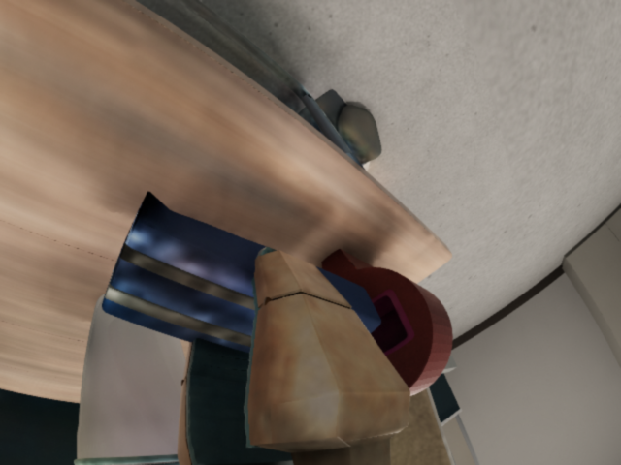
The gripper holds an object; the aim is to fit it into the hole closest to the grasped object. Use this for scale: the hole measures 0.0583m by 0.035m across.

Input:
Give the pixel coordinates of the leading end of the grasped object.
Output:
(345, 332)
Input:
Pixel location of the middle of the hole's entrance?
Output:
(363, 335)
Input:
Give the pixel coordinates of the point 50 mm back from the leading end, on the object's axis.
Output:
(280, 312)
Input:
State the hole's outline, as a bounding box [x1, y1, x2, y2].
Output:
[324, 293, 409, 375]
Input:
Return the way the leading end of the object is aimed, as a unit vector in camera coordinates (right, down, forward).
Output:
[0.76, 0.40, 0.51]
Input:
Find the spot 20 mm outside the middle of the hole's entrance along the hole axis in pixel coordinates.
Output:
(348, 333)
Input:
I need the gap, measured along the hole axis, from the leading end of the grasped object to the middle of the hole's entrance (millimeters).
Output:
23.8 mm
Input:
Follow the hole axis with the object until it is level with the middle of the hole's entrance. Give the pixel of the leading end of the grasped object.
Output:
(363, 335)
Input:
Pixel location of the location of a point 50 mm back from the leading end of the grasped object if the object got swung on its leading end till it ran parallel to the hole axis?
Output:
(292, 323)
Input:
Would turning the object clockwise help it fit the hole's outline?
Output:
Yes.
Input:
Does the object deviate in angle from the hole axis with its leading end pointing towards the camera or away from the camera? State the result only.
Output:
towards
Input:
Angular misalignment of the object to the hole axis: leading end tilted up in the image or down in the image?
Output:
down
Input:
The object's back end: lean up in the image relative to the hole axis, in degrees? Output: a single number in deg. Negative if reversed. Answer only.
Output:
6
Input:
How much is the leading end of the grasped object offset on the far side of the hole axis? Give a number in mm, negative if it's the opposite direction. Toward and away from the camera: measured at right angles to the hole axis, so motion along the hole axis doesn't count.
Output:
0.4
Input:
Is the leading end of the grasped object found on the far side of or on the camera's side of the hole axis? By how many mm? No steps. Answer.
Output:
far side, 0.4 mm
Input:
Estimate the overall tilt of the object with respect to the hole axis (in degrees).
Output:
15°
